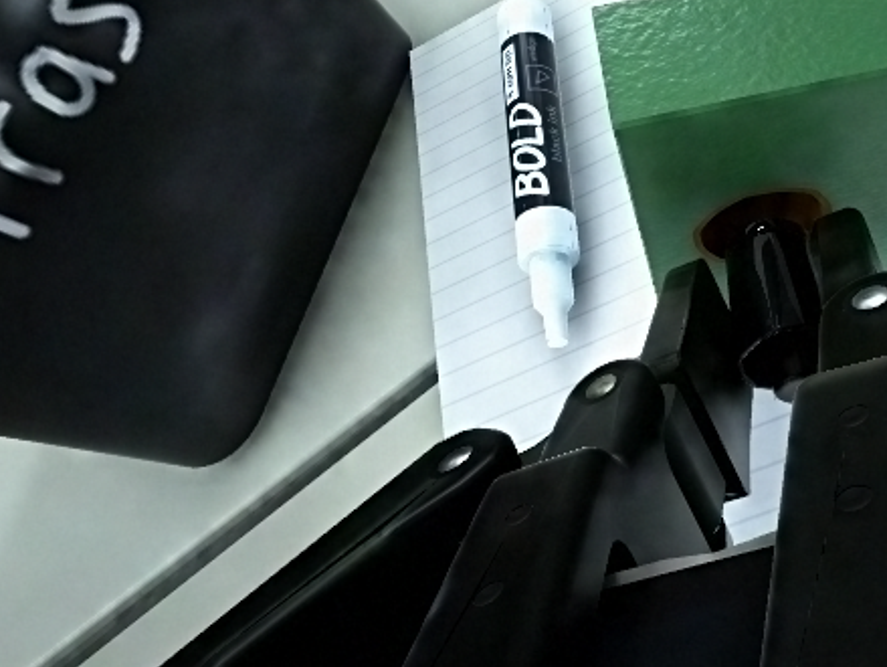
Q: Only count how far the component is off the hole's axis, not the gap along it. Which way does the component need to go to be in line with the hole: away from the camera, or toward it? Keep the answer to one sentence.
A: It needs to go toward the camera.
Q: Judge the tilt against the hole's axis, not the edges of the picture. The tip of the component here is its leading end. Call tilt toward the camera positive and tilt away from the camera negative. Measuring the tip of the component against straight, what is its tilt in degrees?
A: -10°
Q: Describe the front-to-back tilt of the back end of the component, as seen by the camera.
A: Leaning toward the camera
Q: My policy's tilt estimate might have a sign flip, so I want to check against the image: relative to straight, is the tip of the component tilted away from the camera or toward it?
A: The tip is tilted away from the camera.
